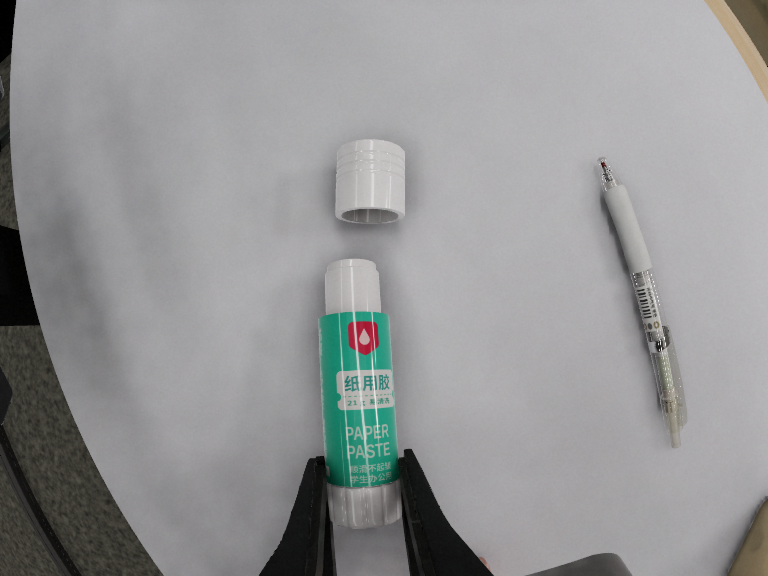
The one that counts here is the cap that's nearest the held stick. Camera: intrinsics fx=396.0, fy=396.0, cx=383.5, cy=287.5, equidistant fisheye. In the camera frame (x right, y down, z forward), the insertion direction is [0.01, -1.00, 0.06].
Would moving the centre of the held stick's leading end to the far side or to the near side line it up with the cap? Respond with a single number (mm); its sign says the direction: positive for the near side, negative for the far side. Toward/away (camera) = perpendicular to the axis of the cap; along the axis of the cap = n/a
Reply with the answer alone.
3.0
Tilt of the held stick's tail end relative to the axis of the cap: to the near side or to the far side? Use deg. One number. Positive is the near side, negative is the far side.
11.4
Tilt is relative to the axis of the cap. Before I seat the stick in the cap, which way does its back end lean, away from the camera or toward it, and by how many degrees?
Toward the camera, by 11.4 degrees.
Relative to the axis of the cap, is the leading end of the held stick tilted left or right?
left
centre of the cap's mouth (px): (369, 216)
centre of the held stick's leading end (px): (351, 266)
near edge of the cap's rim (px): (370, 208)
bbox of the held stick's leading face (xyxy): [327, 258, 375, 273]
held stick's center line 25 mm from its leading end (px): (354, 334)
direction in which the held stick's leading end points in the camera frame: [-0.06, -0.96, 0.26]
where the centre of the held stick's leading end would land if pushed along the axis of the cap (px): (352, 218)
